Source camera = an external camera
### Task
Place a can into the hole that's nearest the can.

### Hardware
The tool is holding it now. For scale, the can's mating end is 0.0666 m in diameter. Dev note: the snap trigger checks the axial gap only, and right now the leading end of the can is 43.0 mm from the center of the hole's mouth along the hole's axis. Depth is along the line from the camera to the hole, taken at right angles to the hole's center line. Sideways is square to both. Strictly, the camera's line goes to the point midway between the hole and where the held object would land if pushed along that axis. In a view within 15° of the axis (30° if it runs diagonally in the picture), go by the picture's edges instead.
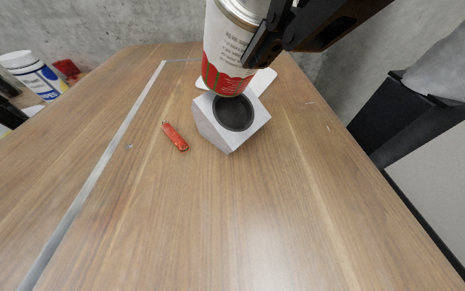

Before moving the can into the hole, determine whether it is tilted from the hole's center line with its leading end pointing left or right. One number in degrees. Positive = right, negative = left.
4
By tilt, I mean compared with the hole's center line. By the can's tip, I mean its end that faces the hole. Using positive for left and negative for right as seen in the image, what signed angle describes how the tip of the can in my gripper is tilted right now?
-4°
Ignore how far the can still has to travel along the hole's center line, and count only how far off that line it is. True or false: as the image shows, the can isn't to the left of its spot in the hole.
False
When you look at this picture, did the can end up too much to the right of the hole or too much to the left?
left
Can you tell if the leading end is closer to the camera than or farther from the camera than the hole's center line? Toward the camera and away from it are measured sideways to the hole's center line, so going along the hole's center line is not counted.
Farther
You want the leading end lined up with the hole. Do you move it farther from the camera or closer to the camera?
Closer
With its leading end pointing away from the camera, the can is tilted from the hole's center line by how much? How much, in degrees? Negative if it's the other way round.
7
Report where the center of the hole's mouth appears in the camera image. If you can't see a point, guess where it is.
(234, 110)
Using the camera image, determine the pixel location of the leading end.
(225, 74)
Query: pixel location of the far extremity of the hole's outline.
(243, 96)
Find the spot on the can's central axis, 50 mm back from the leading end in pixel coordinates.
(235, 45)
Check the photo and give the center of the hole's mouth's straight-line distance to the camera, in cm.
24.6 cm
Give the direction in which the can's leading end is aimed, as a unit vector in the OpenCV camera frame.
[-0.27, 0.13, 0.96]
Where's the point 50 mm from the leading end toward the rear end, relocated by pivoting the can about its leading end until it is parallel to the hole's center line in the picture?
(241, 44)
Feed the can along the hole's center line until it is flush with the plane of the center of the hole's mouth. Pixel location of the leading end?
(216, 91)
